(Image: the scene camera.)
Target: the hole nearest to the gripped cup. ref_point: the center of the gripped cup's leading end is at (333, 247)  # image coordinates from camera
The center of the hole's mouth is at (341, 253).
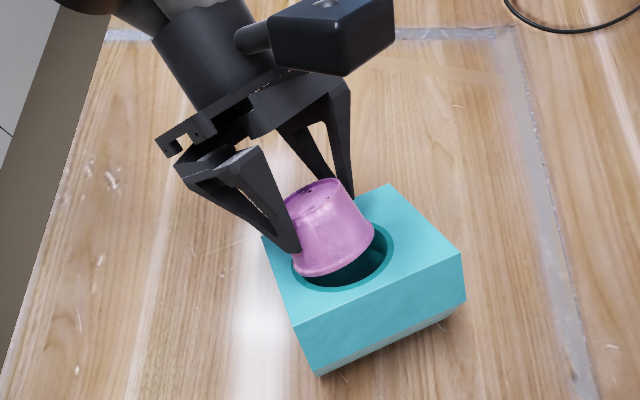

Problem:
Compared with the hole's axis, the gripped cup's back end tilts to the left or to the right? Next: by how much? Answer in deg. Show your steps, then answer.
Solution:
Leading end at (333, 247)
30 mm back along its center line: (313, 211)
If it were straight, that would be at (322, 212)
The difference has a component of 8.4 px to the left
At about 1.54 px/mm, that's 8.4 / 1.54 = 5.5 mm
Its back end leans asin(5.5 / 30) = 11° that way, so its leading end points to the right
Final answer: 11 deg left
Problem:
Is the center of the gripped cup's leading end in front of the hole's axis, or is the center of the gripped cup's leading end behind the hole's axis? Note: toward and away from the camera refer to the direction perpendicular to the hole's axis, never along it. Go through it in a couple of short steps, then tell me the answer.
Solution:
Leading end at (333, 247), hole at (341, 253)
Gap along the axis ≈ 10.5 mm
Pushed straight in, it lands at (337, 259)
Its miss has a component of 4.5 px toward the viewer
Scale that way ≈ 0.92 px/mm
Offset = 4.5 / 0.92 = 4.9 mm
Final answer: In front
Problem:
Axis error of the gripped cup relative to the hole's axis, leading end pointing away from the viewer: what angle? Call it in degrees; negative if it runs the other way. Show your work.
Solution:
Leading end at (333, 247)
30 mm back along its center line: (313, 211)
If it were straight, that would be at (322, 212)
The difference has a component of 4.9 px away from the viewer
At about 0.84 px/mm, that's 4.9 / 0.84 = 5.8 mm
Its back end leans asin(5.8 / 30) = 11° that way, so its leading end points toward the viewer
Final answer: -11
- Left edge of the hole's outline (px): (297, 267)
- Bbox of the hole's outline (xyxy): [296, 224, 387, 287]
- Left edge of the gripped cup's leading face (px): (295, 267)
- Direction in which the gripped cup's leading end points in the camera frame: [0.46, 0.82, 0.34]
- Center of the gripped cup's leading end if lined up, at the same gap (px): (337, 241)
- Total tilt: 15 deg
